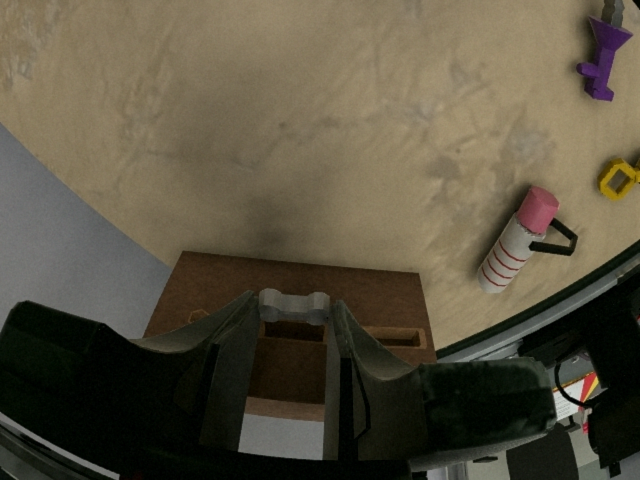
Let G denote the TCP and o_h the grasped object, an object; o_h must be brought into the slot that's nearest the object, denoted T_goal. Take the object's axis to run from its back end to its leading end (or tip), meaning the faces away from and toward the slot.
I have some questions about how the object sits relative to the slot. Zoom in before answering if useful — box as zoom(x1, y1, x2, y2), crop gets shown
zoom(250, 260, 370, 380)
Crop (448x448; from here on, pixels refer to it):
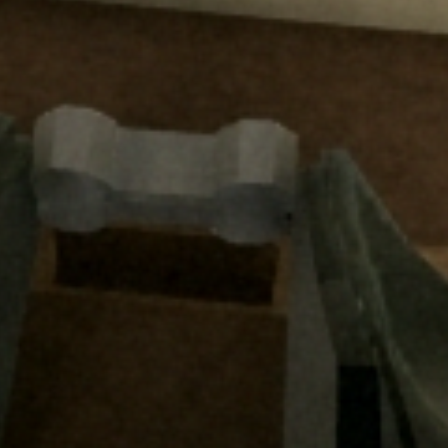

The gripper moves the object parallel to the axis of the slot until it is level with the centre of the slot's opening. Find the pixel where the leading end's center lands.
(162, 266)

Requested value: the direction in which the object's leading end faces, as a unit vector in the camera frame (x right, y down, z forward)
[-0.08, 0.62, 0.78]

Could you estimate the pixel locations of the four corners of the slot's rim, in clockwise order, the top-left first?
(54, 220), (280, 242), (277, 307), (41, 283)

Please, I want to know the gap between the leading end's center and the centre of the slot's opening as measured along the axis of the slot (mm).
15.0

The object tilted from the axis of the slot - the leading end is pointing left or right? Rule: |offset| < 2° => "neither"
neither

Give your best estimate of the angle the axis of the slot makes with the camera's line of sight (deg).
32

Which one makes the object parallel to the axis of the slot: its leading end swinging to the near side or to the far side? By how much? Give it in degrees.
10° to the near side

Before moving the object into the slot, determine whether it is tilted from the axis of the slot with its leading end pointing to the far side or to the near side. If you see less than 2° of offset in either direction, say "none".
far side

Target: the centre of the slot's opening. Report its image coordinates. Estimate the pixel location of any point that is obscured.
(163, 263)

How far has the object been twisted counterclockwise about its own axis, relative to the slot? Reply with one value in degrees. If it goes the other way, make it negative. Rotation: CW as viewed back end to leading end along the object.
2

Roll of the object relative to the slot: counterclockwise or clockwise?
counterclockwise

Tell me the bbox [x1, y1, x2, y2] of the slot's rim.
[41, 220, 280, 307]

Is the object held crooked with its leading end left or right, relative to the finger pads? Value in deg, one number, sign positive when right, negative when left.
-1

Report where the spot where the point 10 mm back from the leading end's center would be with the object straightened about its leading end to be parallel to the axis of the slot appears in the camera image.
(165, 160)

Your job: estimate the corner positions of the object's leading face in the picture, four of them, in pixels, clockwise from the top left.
(57, 163), (275, 179), (273, 248), (48, 232)

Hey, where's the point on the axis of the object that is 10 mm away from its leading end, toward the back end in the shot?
(163, 173)

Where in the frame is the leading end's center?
(163, 206)
